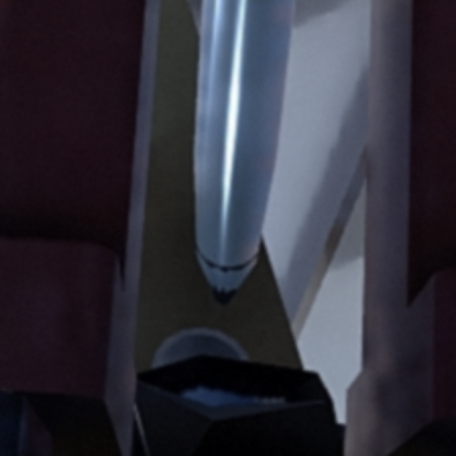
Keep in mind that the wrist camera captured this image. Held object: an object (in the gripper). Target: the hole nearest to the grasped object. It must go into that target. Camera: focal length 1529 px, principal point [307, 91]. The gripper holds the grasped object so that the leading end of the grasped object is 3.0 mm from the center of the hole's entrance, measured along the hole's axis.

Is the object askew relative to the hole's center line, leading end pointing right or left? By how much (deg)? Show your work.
Leading end at [223, 296]
30 mm back along its center line: [238, 122]
If it were straight, that would be at [254, 120]
The difference has a component of 15.7 px left
At about 9.92 px/mm, that's 15.7 / 9.92 = 1.6 mm
Its back end leans asin(1.6 / 30) = 3° that way, so its leading end points right
Answer: Right, 3°
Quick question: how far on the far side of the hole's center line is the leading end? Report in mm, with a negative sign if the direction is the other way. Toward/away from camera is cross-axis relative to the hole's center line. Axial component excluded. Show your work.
Leading end at [223, 296], hole at [202, 369]
Gap along the axis ≈ 3.0 mm
Pushed straight in, it lands at [220, 312]
Its miss has a component of 59.2 px away from the camera
Scale that way ≈ 7.25 px/mm
Offset = 59.2 / 7.25 = 8.2 mm
Answer: 8.2
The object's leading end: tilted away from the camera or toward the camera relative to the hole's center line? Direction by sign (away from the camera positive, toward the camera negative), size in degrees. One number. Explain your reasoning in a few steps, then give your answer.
Leading end at [223, 296]
30 mm back along its center line: [238, 122]
If it were straight, that would be at [254, 120]
The difference has a component of 4.5 px toward the camera
At about 7.22 px/mm, that's 4.5 / 7.22 = 0.6 mm
Its back end leans asin(0.6 / 30) = 1° that way, so its leading end points away from the camera
Answer: 1
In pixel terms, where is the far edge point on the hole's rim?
[208, 334]
